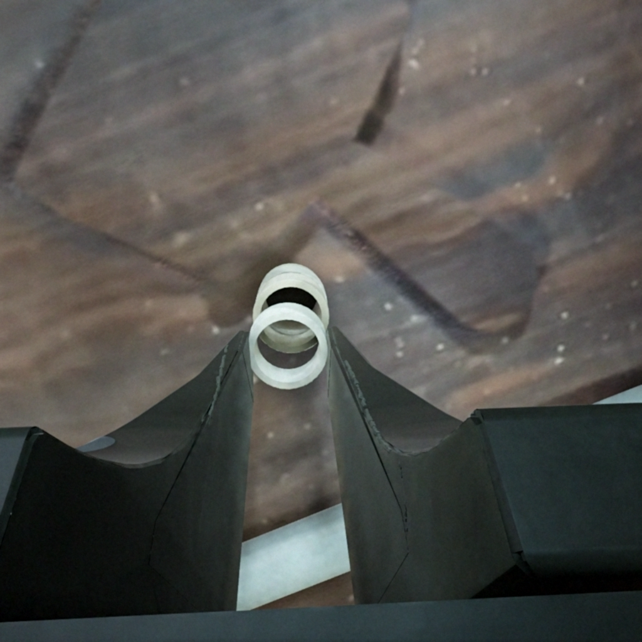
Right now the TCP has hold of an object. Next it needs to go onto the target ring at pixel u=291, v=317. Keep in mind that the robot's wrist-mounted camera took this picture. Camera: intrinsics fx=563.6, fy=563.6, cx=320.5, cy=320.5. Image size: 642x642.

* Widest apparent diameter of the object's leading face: 77 px
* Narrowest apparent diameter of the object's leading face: 73 px
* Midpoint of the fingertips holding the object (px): (286, 324)
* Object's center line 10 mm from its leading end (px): (287, 351)
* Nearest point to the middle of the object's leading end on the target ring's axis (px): (290, 319)
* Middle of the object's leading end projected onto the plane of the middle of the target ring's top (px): (288, 337)
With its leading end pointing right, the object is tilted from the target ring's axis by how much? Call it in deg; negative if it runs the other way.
0
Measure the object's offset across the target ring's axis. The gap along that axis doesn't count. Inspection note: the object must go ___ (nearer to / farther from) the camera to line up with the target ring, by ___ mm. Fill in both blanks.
Nearer to, 6.0 mm
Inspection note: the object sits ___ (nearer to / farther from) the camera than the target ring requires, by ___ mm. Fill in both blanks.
Farther from, 6.0 mm
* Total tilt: 0°
